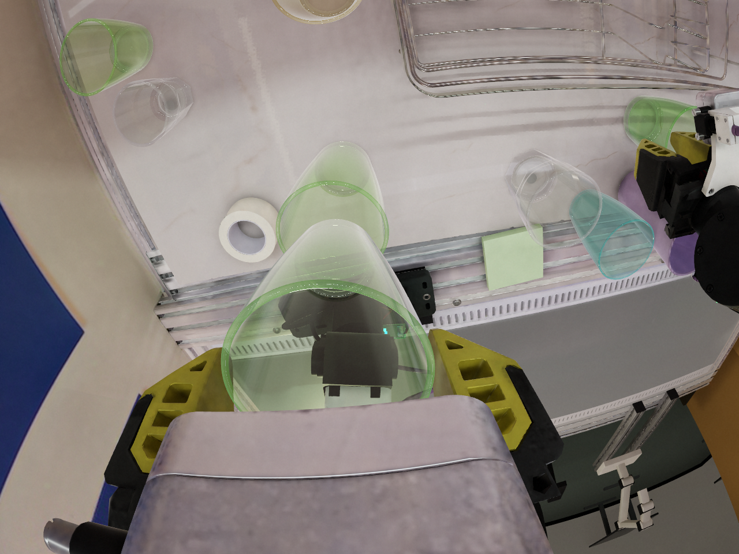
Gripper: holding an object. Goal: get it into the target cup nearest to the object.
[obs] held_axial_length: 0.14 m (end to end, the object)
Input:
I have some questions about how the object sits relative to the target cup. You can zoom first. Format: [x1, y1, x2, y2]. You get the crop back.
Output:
[160, 170, 540, 550]
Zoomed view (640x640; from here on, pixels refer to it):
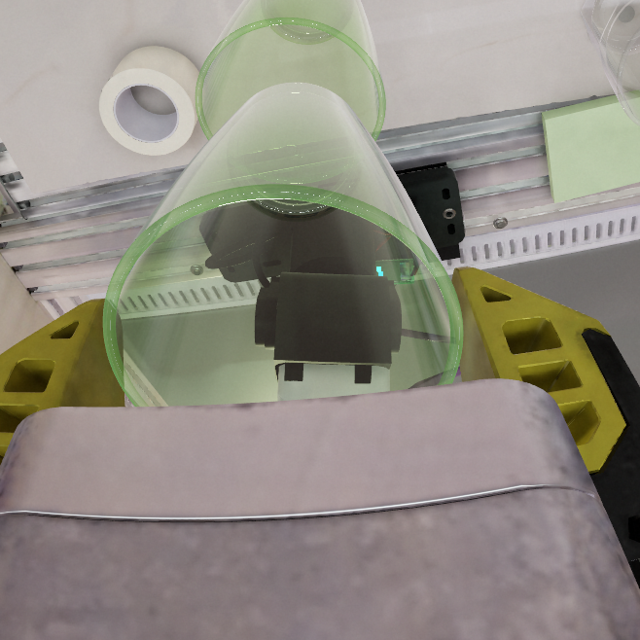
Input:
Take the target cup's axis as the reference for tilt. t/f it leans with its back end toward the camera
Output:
true
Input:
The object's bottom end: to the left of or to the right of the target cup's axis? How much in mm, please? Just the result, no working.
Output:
right, 5.3 mm
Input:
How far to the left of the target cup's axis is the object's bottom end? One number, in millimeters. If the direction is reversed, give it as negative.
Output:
-5.3
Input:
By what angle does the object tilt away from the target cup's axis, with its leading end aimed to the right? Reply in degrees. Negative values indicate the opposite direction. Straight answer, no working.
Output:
-1
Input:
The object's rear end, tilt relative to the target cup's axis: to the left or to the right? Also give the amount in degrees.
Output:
right, 1°
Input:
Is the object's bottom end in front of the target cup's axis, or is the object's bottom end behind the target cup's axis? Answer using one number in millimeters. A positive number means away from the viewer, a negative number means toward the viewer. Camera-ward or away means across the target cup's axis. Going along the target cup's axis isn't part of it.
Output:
14.3
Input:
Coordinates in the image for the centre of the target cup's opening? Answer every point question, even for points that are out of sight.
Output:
x=289, y=108
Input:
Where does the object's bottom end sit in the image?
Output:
x=296, y=149
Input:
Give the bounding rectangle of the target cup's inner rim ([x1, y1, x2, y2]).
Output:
[201, 25, 380, 180]
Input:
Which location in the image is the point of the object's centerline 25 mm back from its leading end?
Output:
x=294, y=170
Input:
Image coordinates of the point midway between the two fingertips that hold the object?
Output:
x=279, y=288
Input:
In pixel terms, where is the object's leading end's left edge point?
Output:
x=227, y=140
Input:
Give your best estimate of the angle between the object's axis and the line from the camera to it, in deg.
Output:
19°
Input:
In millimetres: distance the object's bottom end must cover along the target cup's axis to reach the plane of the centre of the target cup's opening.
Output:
9.3 mm
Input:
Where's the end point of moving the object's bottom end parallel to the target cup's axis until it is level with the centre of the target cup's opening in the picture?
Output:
x=297, y=137
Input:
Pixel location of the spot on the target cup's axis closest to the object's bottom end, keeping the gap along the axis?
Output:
x=287, y=119
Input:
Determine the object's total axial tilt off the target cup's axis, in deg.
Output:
15°
